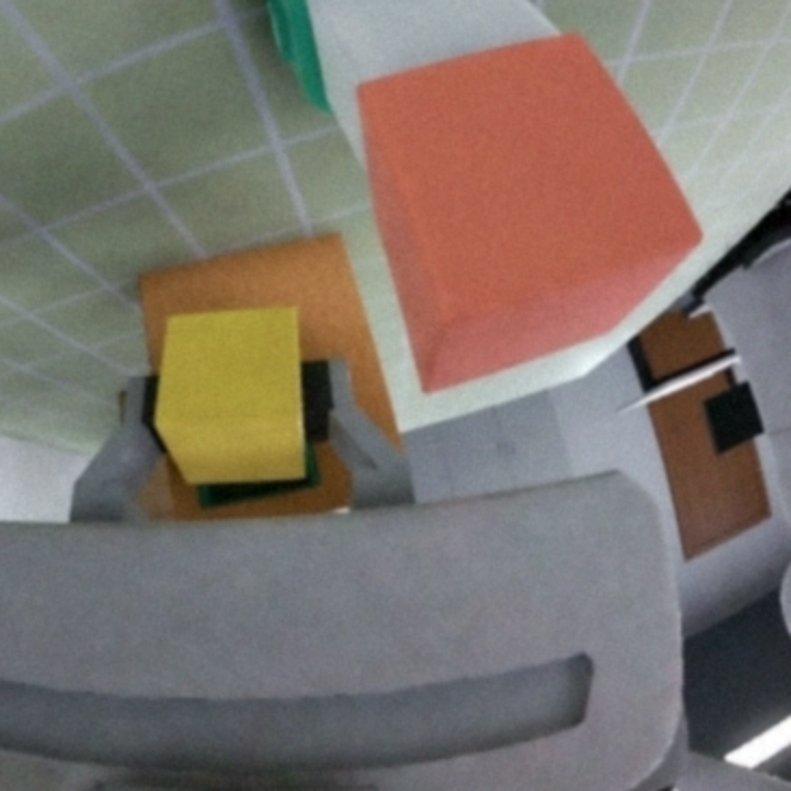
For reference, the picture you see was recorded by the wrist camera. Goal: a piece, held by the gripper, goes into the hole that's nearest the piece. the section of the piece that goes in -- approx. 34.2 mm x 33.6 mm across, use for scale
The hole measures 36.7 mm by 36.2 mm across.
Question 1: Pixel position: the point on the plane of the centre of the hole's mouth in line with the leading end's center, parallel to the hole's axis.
(249, 440)
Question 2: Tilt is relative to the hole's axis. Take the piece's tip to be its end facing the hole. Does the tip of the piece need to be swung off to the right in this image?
No.
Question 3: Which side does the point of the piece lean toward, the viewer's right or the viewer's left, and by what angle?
The viewer's right, 3°
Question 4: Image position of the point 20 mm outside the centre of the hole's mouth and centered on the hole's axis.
(245, 428)
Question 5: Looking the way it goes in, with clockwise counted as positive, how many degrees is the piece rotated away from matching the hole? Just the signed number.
+10
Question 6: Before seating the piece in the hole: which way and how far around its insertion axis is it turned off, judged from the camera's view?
clockwise 10°
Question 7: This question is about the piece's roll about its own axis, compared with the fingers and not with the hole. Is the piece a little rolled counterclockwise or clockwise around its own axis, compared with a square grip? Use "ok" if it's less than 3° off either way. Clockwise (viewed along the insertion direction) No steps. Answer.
ok
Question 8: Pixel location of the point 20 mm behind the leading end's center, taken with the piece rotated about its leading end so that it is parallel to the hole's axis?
(241, 416)
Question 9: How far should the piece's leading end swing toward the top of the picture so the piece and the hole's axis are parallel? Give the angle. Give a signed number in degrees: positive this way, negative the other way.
17
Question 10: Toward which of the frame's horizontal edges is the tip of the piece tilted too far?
Toward the bottom edge
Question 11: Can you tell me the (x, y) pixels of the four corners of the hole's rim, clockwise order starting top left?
(186, 398), (293, 376), (316, 482), (204, 505)
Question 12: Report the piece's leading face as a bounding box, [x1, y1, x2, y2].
[186, 378, 306, 484]
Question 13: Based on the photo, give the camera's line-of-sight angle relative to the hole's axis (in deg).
10
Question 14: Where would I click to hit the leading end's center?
(245, 430)
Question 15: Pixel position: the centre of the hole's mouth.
(249, 440)
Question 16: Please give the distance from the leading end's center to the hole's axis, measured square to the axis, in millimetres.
0.1
